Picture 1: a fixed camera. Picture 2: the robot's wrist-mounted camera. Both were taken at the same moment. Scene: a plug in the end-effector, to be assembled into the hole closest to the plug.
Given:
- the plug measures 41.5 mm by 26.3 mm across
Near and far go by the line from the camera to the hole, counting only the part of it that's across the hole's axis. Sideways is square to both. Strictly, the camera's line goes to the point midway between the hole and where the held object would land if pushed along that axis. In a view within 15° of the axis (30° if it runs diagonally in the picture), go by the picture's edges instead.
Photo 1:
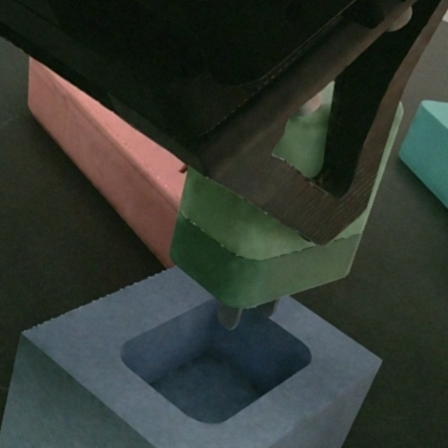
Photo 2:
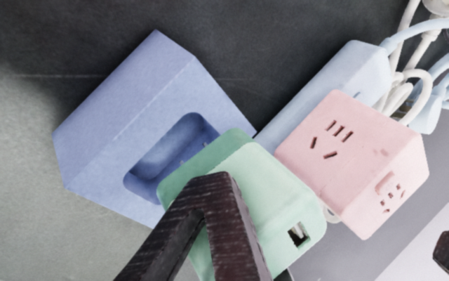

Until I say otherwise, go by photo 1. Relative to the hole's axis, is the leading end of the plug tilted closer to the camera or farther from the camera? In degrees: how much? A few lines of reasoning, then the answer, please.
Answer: Leading end at (244,319)
50 mm back along its center line: (298,131)
If it were straight, that would be at (311,137)
The difference has a component of 2.0 px farther from the camera
At about 1.76 px/mm, that's 2.0 / 1.76 = 1.1 mm
Its tail end leans asin(1.1 / 50) = 1° that way, so its leading end points closer to the camera
Answer: Closer, 1 degree
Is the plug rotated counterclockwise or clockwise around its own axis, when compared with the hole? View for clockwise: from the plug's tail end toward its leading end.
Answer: Clockwise
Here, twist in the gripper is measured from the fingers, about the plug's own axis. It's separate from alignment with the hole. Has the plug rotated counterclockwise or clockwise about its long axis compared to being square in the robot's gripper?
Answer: Clockwise
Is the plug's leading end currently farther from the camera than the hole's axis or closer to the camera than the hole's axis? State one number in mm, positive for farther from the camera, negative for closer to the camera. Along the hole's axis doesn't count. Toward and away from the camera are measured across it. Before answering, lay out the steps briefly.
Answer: Photo 1: leading end at (244,319), hole at (220,353)
Photo 2: leading end at (193,154), hole at (176,161)
Let g be the gap along the axis, d the offset away from photo 1's camera, and s the offset to the right in photo 1
s ≈ 2.8 mm
In photo 1 it looks 9.5 mm out along the axis: 0.8 g + 0.6 d = 9.5
In photo 2 it looks 1.9 mm out along the axis: 0.67 g - 0.47 d + 0.57 s = 1.9
Solving: g = 6.0 mm, d = 7.9 mm
Answer: 7.9
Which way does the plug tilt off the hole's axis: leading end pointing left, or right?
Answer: Right
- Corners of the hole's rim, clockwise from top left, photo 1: (107,350), (229,290), (322,355), (208,433)
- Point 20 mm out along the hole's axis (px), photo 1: (244,286)
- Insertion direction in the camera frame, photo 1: [-0.27, 0.82, 0.50]
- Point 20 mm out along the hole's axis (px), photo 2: (195,187)
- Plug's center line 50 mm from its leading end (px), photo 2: (254,231)
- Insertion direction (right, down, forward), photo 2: [-0.51, -0.49, 0.71]
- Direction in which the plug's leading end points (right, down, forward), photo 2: [-0.47, -0.47, 0.75]
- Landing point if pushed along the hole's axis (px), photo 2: (188,147)
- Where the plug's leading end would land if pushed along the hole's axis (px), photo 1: (237,339)
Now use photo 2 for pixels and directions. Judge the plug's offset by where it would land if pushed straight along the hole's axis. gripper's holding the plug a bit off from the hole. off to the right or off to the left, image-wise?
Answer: to the right
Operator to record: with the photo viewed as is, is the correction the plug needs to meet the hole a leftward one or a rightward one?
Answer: Leftward
